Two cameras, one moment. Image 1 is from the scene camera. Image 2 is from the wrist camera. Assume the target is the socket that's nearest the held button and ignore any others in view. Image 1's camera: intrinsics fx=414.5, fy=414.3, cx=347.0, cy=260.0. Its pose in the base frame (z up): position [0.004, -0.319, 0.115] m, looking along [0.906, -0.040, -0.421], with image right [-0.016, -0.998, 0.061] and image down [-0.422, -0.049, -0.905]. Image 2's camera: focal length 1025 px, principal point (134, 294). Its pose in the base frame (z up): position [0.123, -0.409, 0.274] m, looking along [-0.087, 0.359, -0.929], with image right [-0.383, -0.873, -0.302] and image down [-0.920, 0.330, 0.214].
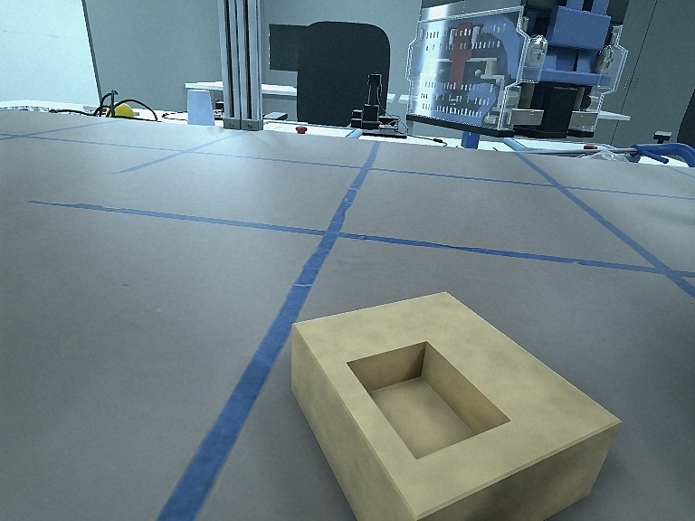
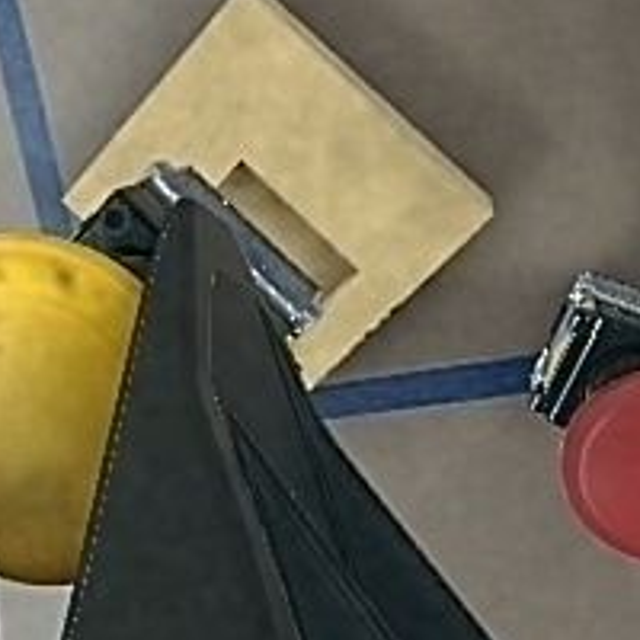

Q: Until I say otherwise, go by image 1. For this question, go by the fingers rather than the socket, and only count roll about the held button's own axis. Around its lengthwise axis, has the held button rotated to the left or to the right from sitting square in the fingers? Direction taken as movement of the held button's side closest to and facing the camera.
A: right
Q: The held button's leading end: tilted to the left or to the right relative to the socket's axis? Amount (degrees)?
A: 0 degrees
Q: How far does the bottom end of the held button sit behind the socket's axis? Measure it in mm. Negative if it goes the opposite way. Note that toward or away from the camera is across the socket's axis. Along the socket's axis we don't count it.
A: 9
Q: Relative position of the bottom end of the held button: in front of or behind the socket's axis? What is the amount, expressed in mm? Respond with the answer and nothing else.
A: 9 mm behind
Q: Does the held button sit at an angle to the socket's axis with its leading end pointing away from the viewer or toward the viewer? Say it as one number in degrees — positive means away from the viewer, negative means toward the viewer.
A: -1
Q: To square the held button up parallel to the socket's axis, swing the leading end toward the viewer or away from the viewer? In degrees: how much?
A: 1 degree away
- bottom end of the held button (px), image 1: (492, 128)
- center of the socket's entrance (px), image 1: (422, 389)
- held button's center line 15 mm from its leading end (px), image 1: (506, 58)
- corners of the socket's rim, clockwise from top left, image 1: (345, 362), (426, 341), (511, 420), (416, 459)
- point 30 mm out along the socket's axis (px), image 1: (438, 301)
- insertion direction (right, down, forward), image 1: [-0.06, 0.91, 0.42]
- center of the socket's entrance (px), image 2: (256, 260)
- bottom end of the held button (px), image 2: (201, 284)
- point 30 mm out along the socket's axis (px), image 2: (229, 286)
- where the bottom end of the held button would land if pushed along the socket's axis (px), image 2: (275, 222)
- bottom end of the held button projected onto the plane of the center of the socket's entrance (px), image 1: (443, 374)
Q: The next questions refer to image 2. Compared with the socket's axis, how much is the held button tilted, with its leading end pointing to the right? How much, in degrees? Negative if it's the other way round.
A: 0
